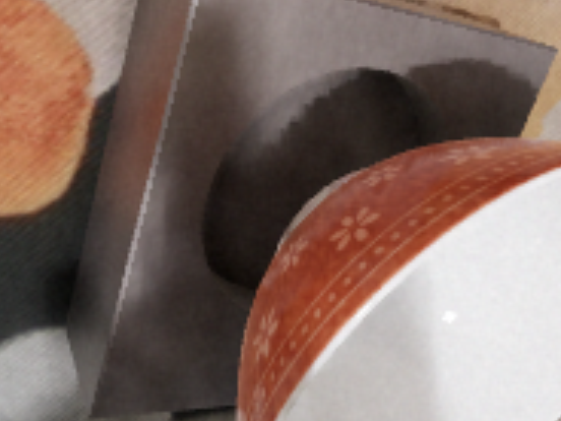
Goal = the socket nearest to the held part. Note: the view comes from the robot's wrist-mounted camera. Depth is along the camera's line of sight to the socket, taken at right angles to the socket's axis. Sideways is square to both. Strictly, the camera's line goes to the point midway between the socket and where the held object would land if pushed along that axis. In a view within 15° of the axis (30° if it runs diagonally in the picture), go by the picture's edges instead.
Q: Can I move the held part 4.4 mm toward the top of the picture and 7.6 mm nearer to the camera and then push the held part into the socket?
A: Not yet. Swing the held part's tail end 2° toward the top of the picture and 9° nearer to the camera, pivoting on its leading end. Then make that move, and push it straight in.
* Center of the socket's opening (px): [335, 203]
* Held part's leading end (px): [347, 239]
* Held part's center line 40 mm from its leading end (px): [454, 352]
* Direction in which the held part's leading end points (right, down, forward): [-0.46, -0.51, 0.73]
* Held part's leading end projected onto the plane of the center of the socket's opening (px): [338, 230]
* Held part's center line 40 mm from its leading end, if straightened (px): [448, 337]
